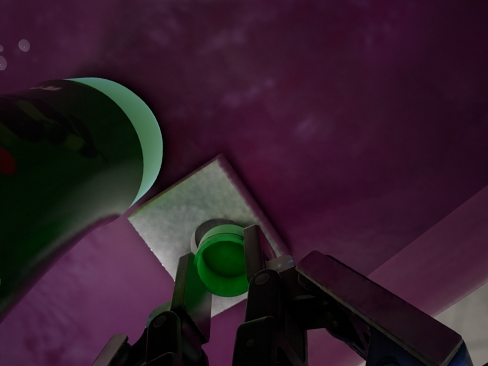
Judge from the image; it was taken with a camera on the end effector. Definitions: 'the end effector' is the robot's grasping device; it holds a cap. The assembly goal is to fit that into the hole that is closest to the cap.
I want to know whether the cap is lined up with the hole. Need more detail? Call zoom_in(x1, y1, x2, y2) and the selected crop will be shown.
zoom_in(160, 180, 310, 330)
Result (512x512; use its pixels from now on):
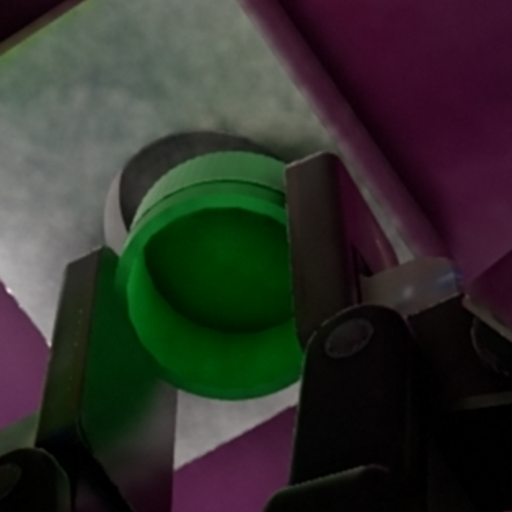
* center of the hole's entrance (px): (208, 229)
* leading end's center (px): (237, 243)
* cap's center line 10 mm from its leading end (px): (231, 276)
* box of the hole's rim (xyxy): [104, 129, 314, 325]
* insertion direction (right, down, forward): [0.10, -0.27, 0.96]
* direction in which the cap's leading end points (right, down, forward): [0.05, -0.29, 0.96]
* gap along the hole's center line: 2.9 mm
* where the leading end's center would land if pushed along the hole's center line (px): (240, 234)
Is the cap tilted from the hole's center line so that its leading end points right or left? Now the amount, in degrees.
3° left
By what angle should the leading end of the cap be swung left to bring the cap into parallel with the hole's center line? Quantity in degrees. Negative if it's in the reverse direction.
-3
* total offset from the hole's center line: 4.5 mm
